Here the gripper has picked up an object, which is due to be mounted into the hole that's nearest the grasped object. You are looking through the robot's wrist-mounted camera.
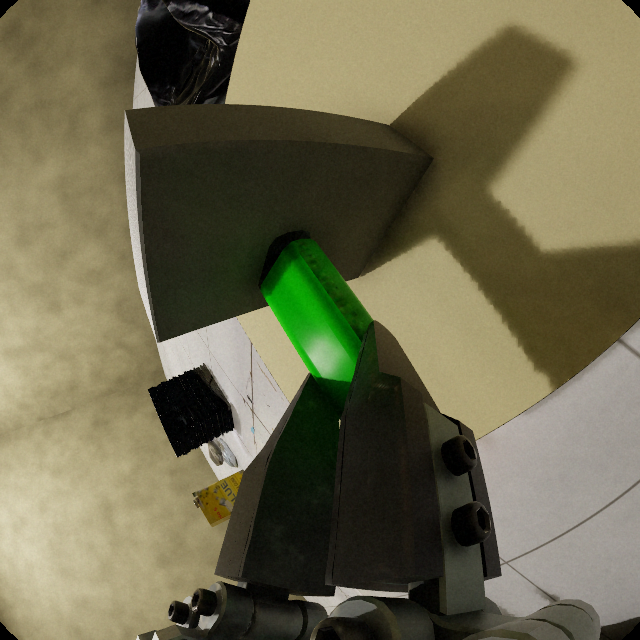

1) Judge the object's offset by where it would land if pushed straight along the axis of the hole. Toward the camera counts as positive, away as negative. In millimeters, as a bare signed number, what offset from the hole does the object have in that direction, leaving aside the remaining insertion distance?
2.2
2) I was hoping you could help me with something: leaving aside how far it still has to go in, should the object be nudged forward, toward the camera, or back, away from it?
back
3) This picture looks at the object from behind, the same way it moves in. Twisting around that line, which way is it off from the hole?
Clockwise.
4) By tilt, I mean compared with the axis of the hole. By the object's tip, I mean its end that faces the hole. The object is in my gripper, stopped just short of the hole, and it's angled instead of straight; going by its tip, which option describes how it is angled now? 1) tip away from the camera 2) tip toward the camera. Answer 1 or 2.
2
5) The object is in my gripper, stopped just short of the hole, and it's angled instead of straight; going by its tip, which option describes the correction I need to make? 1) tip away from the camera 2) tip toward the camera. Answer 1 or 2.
1
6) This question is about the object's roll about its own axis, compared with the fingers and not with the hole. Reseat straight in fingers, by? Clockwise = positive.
+10.8°
